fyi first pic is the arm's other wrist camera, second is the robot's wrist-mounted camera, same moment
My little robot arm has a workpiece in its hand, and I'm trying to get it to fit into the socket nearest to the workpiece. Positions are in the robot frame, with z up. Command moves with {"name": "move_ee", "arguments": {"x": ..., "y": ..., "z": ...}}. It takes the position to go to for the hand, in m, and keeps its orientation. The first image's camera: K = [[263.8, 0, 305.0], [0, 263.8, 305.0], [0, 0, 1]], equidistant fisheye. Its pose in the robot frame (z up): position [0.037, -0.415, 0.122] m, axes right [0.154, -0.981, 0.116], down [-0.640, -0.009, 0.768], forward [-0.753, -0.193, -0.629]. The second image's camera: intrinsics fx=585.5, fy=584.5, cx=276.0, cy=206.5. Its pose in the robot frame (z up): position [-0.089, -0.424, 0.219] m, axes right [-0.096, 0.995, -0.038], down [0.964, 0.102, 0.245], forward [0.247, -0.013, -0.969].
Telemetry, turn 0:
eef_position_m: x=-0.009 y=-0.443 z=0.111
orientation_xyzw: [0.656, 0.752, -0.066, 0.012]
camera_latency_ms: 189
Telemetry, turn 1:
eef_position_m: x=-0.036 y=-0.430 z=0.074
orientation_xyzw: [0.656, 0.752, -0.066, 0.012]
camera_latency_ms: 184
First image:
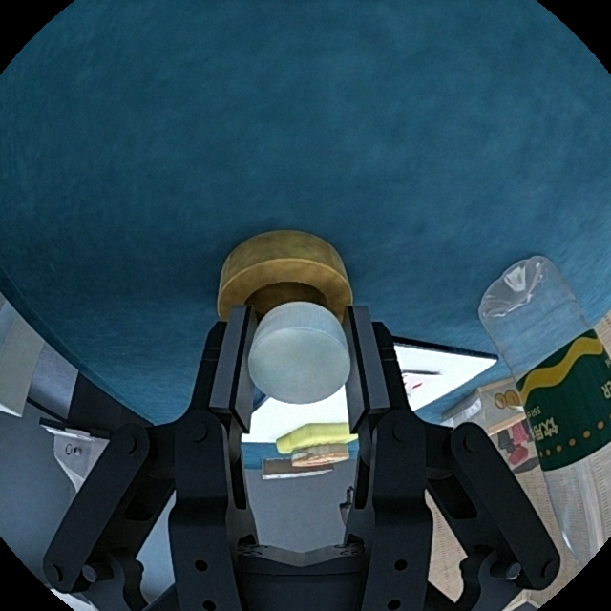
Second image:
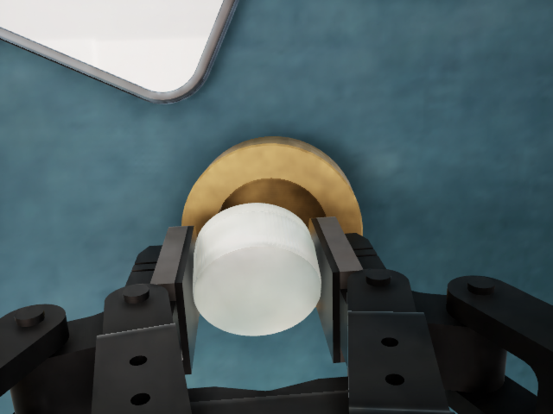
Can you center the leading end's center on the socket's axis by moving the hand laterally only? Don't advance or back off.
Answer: {"name": "move_ee", "arguments": {"x": -0.036, "y": -0.426, "z": 0.074}}
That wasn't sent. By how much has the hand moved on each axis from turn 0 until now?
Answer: x=-0.027 y=0.013 z=-0.037
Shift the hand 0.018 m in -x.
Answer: {"name": "move_ee", "arguments": {"x": -0.054, "y": -0.430, "z": 0.074}}
